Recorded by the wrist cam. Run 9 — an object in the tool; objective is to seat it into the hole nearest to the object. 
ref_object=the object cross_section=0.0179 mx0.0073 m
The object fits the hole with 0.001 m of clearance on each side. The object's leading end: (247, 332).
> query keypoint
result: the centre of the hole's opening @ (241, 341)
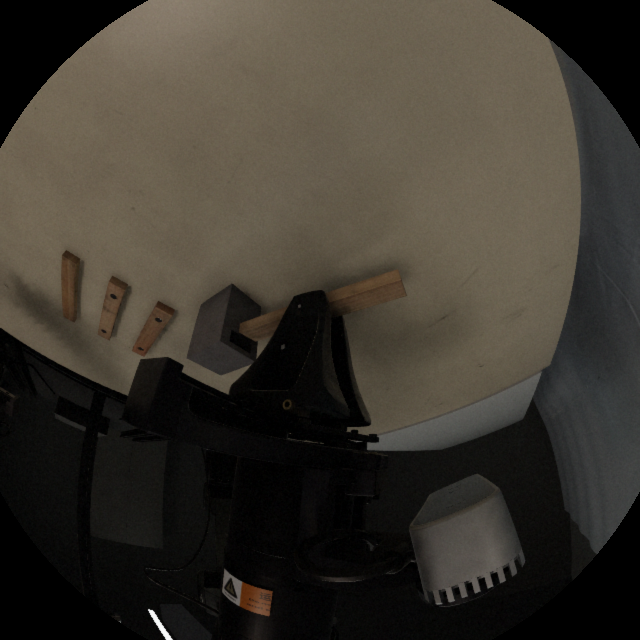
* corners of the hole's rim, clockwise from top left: (231, 329), (251, 342), (250, 353), (229, 340)
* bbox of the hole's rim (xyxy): [229, 329, 251, 353]
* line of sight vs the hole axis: 49°
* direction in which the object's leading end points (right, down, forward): [-0.89, 0.27, 0.36]
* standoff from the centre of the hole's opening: 1.8 mm
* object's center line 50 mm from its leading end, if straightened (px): (305, 305)
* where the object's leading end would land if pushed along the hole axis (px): (246, 333)
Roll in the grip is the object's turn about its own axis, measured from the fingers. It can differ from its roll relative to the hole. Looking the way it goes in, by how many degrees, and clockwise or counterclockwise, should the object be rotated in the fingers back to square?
It should be rotated 6° clockwise back to square.
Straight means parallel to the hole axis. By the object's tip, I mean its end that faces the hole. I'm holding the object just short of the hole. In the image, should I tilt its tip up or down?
Down
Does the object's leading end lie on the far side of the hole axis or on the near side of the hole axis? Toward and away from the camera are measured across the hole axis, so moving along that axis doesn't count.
far side
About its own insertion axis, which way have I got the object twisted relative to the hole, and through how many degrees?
Counterclockwise, through 7 degrees.
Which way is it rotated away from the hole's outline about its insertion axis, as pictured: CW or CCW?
CCW
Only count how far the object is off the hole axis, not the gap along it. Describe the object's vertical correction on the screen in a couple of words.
Move it down
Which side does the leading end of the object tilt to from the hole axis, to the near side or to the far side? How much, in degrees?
near side, 1°
